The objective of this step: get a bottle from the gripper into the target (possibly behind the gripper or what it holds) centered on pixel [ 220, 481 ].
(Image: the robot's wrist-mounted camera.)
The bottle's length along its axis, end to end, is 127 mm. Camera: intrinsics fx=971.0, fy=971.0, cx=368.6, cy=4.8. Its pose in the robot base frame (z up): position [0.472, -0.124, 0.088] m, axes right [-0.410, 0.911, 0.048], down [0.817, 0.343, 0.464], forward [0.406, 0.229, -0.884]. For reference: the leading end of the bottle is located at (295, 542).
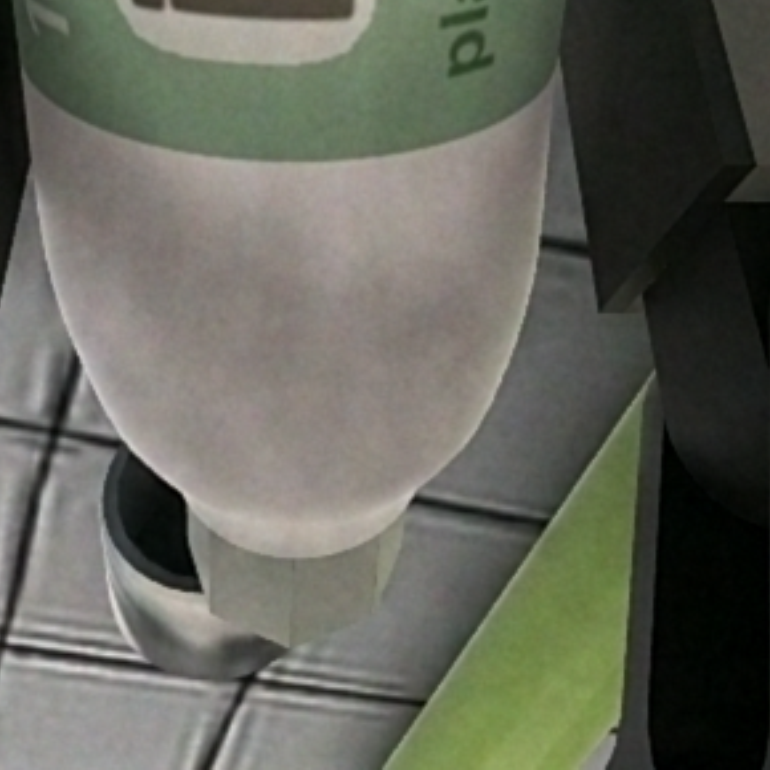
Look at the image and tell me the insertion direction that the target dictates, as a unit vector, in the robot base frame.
[0.92, 0.38, 0.01]

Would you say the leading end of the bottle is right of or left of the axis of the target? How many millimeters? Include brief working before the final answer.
Leading end at (295, 542), target at (220, 481)
Gap along the axis ≈ 5.9 mm
Pushed straight in, it lands at (295, 581)
Its miss has a component of 71.9 px right
Scale that way ≈ 9.9 px/mm
Offset = 71.9 / 9.9 = 7.3 mm
Answer: 7.3 mm right

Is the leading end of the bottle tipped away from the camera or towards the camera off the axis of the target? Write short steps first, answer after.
Leading end at (295, 542)
50 mm back along its center line: (303, 70)
If it were straight, that would be at (292, 94)
The difference has a component of 25.8 px away from the camera
At about 7.25 px/mm, that's 25.8 / 7.25 = 3.6 mm
Its tail end leans asin(3.6 / 50) = 4° that way, so its leading end points towards the camera
Answer: Towards

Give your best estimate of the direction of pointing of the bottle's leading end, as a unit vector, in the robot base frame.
[0.93, 0.37, 0.08]

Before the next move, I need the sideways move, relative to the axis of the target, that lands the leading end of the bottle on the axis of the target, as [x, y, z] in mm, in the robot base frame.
[3.2, -7.6, -11.1]

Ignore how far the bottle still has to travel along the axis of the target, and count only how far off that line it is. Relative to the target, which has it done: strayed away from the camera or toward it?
toward

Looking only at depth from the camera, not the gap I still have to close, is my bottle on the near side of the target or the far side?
It's on the near side.
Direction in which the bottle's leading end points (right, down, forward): [-0.04, 0.92, 0.39]
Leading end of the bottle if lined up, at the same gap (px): (218, 443)
